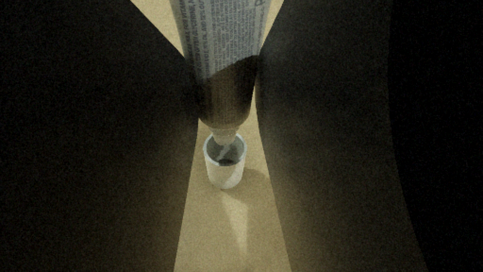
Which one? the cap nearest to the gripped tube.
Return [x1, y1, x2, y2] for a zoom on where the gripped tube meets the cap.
[130, 70, 270, 210]
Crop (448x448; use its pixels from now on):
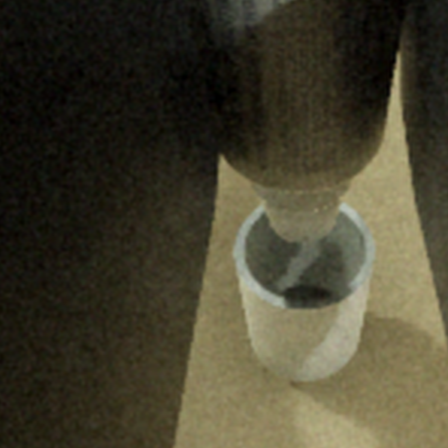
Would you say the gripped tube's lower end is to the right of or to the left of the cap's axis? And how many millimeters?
0.3 mm left
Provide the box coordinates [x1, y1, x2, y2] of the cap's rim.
[245, 200, 364, 300]
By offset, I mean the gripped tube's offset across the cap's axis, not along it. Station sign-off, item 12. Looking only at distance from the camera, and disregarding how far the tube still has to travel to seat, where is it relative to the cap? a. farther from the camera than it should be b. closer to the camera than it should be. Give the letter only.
a
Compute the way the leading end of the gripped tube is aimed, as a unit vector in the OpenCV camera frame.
[-0.04, 0.56, 0.83]
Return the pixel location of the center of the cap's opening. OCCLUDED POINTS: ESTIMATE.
(304, 248)
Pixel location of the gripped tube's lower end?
(302, 219)
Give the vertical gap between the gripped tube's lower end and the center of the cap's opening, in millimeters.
2.9
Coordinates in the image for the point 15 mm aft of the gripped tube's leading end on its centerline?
(301, 129)
